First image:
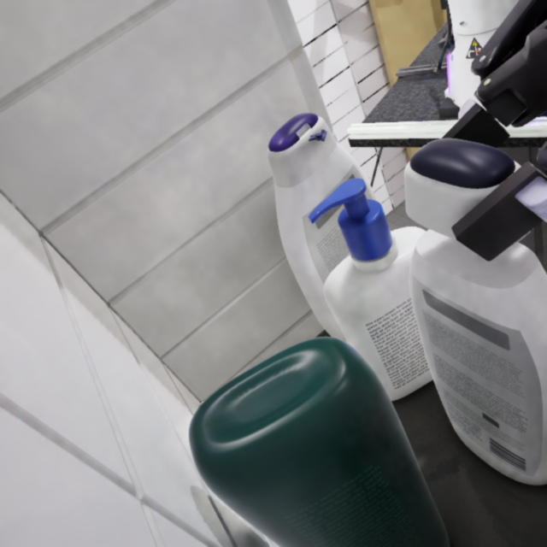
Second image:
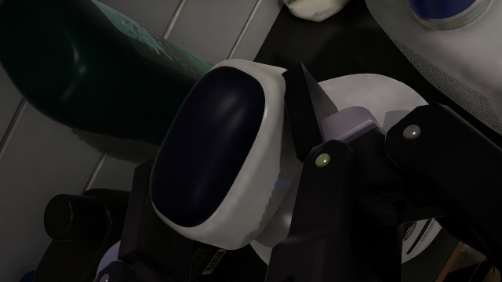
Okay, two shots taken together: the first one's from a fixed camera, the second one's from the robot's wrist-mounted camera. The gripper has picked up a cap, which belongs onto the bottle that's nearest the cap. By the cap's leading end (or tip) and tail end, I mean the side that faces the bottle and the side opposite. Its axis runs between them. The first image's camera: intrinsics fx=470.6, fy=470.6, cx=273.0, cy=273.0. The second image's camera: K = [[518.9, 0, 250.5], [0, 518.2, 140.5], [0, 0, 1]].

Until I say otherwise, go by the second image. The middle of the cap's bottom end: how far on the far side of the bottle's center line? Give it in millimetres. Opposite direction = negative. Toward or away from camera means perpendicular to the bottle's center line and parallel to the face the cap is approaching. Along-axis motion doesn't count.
2
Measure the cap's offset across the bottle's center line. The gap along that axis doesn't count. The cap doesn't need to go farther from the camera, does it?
No, it doesn't.
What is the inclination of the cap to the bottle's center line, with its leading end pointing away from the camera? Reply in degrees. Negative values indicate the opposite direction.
2
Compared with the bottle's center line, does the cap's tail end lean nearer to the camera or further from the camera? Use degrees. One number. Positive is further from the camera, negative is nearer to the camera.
-2
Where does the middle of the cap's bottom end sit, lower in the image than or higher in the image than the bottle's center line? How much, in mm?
lower, 1 mm
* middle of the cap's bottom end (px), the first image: (465, 213)
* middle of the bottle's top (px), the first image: (472, 252)
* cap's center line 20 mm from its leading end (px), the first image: (460, 177)
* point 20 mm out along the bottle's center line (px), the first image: (466, 221)
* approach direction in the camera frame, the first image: [0.39, 0.68, 0.62]
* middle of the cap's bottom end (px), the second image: (250, 157)
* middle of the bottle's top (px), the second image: (291, 165)
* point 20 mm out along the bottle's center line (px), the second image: (265, 158)
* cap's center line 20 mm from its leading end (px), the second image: (218, 149)
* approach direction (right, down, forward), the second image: [0.49, 0.17, 0.86]
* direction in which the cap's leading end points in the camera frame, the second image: [0.45, 0.14, 0.88]
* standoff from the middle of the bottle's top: 26 mm
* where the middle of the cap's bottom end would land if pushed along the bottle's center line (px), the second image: (286, 167)
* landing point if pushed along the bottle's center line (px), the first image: (472, 254)
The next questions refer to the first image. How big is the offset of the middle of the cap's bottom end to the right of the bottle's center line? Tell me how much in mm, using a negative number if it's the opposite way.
0
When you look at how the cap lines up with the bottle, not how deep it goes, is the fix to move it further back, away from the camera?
Yes
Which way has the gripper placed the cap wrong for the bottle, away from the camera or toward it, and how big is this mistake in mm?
Toward the camera, 2 mm.
